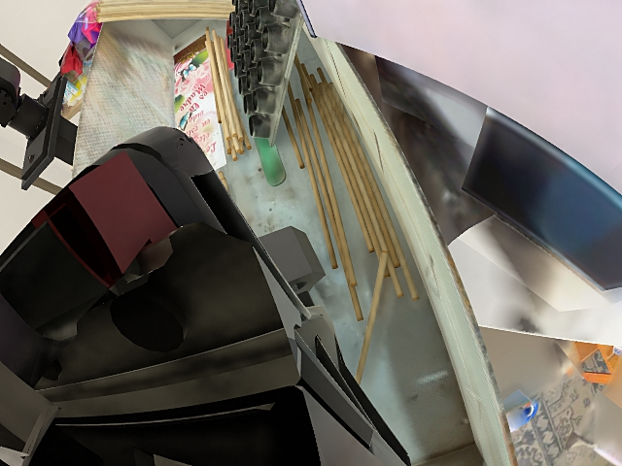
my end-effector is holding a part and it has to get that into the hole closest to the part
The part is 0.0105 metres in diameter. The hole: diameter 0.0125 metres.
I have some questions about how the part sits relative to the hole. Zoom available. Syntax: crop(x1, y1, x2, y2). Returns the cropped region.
crop(240, 230, 340, 330)
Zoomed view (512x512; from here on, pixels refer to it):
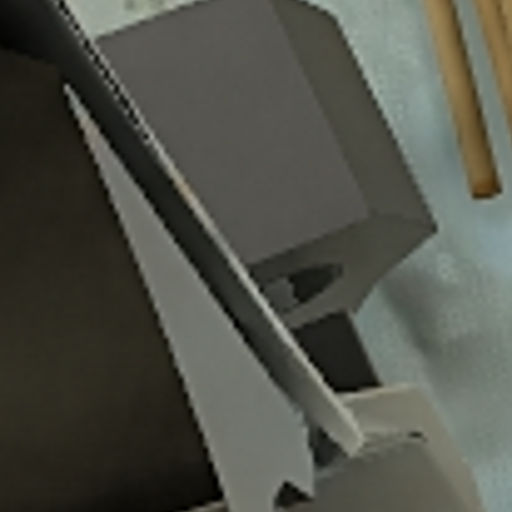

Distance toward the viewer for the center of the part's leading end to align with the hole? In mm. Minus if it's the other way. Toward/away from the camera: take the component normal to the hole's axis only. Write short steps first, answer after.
Leading end at [292, 334], hole at [274, 299]
Gap along the axis ≈ 5.6 mm
Pushed straight in, it lands at [266, 276]
Its miss has a component of 24.5 px toward the viewer
Scale that way ≈ 2.76 px/mm
Offset = 24.5 / 2.76 = 8.9 mm
Answer: -8.9

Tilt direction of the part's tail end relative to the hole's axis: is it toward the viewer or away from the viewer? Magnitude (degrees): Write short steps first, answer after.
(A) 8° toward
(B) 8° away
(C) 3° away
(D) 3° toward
If it were straight, the part would be seen about 78° from end-on
It's seen about 86° from end-on
Its tail end leans 86 - 78 = 8° away from the viewer, so its leading end points toward the viewer
Answer: B

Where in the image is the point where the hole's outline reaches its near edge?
[267, 283]

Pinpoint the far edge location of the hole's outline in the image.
[281, 313]

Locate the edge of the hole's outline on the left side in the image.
[211, 326]

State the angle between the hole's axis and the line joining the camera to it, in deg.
76

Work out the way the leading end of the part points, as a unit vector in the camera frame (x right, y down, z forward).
[-0.42, -0.88, 0.23]
